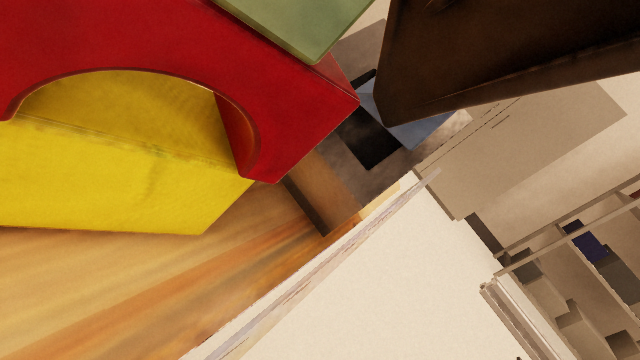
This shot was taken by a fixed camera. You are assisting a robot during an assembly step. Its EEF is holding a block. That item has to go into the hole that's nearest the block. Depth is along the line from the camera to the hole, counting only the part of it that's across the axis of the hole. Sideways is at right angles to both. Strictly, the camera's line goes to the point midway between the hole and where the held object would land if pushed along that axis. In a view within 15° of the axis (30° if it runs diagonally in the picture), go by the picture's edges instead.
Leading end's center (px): (402, 104)
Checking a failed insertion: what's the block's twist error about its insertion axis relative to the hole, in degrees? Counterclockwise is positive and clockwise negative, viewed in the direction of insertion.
6°
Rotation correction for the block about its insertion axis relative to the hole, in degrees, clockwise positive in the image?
+6
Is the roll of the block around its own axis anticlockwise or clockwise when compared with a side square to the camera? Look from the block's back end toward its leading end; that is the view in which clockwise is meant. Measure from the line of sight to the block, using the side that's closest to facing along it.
Clockwise
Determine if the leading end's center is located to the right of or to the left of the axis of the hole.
Right
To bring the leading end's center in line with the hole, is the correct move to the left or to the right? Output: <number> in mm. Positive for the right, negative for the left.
-5.9
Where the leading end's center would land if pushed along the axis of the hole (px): (398, 109)
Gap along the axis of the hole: 3.1 mm
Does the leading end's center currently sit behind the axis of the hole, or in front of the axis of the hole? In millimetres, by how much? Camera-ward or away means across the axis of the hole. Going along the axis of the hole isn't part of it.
Behind, 9.9 mm
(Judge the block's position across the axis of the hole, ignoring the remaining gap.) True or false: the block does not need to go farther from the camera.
True
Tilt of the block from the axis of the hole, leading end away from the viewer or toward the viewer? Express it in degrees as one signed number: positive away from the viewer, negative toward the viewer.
-8
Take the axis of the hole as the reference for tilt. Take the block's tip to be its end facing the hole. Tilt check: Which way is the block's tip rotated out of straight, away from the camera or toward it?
The tip is rotated 8° toward the camera.
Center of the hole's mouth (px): (371, 116)
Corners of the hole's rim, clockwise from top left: (312, 103), (374, 67), (426, 128), (367, 171)
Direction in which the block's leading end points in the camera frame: [-0.30, 0.45, 0.84]
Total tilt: 9°
